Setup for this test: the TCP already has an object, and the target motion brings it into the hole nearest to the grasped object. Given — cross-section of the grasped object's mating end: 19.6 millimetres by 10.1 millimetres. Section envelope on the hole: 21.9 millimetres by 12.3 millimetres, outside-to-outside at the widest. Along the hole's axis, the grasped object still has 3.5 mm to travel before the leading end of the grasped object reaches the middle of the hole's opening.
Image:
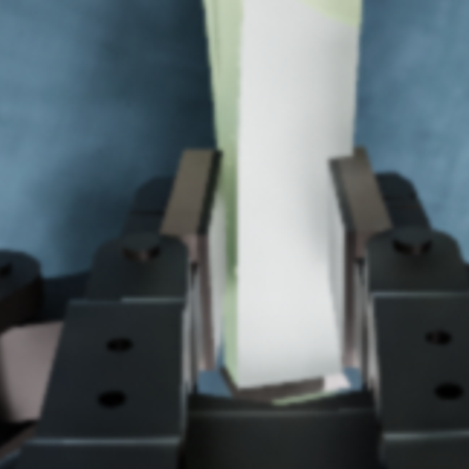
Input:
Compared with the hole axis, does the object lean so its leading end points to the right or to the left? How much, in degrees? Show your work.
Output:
Leading end at (282, 370)
50 mm back along its center line: (287, 106)
If it were straight, that would be at (290, 118)
The difference has a component of 3.0 px to the left
At about 6.21 px/mm, that's 3.0 / 6.21 = 0.5 mm
Its back end leans asin(0.5 / 50) = 1° that way, so its leading end points to the right
=> 1° right
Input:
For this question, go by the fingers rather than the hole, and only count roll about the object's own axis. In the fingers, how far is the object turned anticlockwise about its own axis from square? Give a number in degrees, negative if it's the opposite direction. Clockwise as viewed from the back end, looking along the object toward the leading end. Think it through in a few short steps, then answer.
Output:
Across its leading end, its midline runs from (230, 376) to (333, 363)
Square in the fingers, that would run from (229, 369) to (336, 370)
So it's rolled about 15° anticlockwise
=> 15
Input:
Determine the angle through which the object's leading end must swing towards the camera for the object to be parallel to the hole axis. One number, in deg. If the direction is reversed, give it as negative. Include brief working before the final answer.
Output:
If it were straight, the object would be seen about 52° from end-on
It's seen about 59° from end-on
Its back end leans 59 - 52 = 7° further from the camera, so its leading end points nearer to the camera
=> -7
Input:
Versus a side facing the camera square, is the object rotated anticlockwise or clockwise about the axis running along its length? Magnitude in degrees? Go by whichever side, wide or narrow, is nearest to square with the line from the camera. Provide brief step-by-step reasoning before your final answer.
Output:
Across its leading end, its midline runs from (230, 376) to (333, 363)
Square to the camera, that would run from (229, 369) to (336, 371)
So it's rolled about 16° anticlockwise
=> 16° anticlockwise
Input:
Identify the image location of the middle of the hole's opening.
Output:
(283, 377)
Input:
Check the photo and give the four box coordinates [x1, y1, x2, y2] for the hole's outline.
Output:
[217, 348, 351, 407]
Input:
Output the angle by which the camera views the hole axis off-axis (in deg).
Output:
52
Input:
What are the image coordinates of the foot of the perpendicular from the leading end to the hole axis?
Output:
(284, 363)
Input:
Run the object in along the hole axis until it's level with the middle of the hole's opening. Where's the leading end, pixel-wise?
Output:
(282, 385)
